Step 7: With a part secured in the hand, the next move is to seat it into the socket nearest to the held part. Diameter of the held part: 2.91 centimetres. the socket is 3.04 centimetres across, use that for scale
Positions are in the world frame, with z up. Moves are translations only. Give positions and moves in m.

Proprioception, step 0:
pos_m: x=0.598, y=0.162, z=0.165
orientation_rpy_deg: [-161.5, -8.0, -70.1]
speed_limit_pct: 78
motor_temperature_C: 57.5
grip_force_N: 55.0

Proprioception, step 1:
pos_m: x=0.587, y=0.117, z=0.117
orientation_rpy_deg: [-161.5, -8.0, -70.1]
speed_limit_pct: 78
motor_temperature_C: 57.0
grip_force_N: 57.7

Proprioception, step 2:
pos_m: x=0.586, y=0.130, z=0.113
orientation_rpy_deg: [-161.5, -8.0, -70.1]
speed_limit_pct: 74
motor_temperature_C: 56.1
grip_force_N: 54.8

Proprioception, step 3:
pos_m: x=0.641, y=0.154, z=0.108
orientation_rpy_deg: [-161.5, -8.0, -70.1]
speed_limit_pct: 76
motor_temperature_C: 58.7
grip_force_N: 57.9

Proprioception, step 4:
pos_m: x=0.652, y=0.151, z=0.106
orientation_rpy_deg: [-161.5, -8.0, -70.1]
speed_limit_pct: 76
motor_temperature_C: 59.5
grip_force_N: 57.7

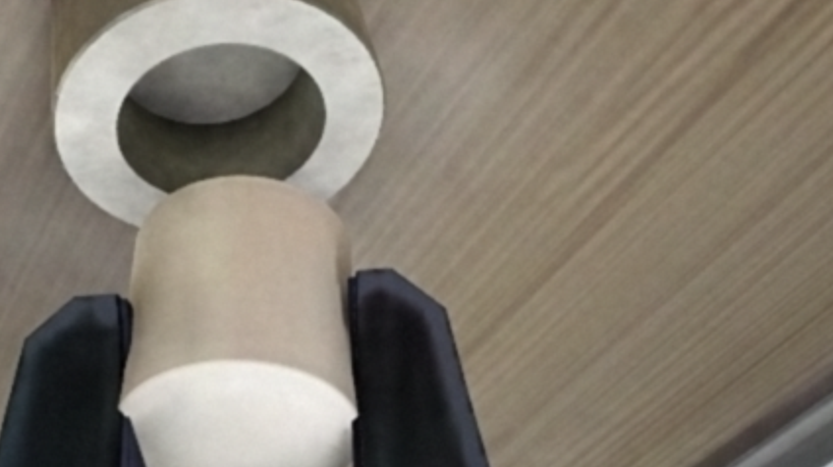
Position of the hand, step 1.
x=0.587, y=0.117, z=0.117

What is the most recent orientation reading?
[-161.5, -8.0, -70.1]

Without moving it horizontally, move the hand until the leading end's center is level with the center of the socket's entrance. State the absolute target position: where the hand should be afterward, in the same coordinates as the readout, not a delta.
x=0.652, y=0.151, z=0.086
